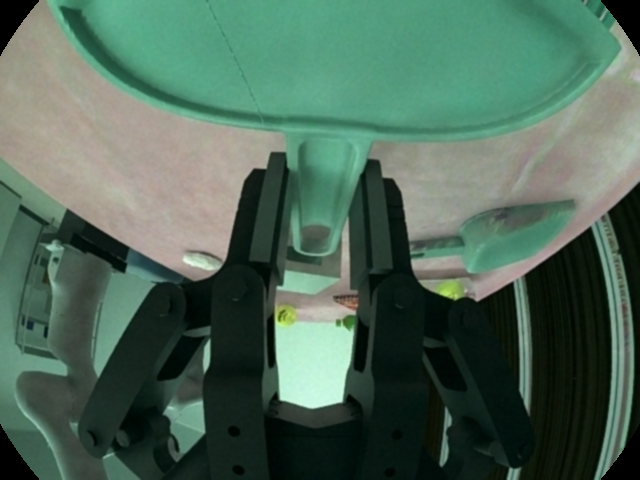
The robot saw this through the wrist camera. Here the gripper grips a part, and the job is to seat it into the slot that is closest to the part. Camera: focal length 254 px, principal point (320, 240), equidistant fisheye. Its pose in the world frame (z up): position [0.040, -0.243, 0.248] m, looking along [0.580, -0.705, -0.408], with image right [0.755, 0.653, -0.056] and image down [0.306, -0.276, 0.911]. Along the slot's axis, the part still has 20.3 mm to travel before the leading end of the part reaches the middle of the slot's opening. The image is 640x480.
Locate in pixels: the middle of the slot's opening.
(304, 255)
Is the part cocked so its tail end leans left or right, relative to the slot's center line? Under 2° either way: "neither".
Left
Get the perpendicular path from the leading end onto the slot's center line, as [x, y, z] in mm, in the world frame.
[0.3, 0.1, -3.1]
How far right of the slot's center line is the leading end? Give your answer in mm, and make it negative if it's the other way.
0
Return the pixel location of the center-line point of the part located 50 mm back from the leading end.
(321, 194)
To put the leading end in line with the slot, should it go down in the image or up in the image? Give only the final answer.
Up
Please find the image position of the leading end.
(314, 248)
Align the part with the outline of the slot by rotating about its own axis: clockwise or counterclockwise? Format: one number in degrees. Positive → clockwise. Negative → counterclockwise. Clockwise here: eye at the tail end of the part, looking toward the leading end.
1
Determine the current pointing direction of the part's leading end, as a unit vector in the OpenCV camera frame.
[-0.07, 0.42, 0.91]
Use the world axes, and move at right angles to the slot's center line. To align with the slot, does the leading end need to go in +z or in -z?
-z
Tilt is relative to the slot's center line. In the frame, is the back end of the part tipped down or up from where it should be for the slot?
up
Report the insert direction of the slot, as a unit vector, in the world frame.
[0.37, -0.93, 0.00]
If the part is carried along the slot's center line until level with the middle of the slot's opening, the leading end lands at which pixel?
(303, 260)
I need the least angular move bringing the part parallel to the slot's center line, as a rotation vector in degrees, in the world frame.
[1, 0, -15]
